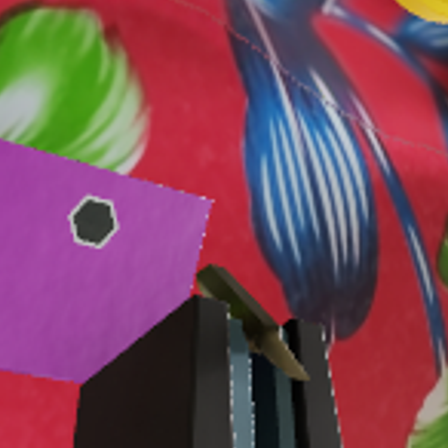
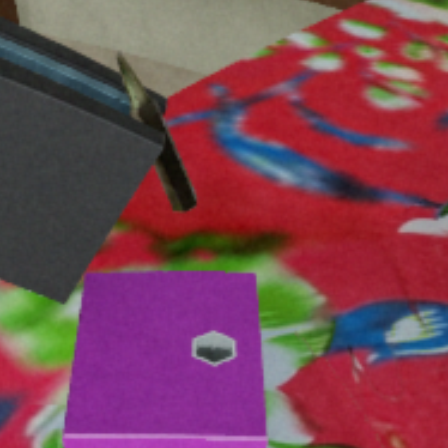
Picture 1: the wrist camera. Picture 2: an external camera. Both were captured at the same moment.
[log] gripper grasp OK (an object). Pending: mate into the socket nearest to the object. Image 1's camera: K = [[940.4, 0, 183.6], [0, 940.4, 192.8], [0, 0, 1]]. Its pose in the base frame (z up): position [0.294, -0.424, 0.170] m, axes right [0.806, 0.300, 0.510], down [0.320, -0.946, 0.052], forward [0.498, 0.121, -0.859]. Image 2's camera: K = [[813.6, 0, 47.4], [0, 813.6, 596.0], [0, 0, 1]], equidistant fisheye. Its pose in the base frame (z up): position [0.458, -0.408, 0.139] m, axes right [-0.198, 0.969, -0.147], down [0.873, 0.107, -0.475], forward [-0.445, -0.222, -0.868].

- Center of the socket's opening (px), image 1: [94, 221]
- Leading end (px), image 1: [210, 277]
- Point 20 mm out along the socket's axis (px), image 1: [157, 233]
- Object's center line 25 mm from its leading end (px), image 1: [299, 376]
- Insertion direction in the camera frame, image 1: [-0.51, -0.05, 0.86]
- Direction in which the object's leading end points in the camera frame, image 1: [-0.33, -0.32, 0.89]
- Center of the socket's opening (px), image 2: [214, 347]
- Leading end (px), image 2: [186, 205]
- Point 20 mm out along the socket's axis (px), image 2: [214, 257]
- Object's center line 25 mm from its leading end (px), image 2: [118, 54]
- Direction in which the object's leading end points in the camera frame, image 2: [0.43, 0.54, 0.72]
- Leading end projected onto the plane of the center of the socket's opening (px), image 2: [190, 357]
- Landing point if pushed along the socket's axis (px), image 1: [101, 250]

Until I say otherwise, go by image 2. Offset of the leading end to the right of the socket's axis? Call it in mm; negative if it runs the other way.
-4

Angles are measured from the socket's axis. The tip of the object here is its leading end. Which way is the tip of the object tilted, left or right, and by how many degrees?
Right, 18 degrees

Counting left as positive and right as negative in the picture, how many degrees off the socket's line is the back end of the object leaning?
18°

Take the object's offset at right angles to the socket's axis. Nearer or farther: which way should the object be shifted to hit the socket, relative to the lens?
Farther

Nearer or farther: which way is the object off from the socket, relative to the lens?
Nearer

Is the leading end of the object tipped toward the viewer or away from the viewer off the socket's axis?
Toward

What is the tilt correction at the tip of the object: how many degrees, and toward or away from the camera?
6° away from the camera
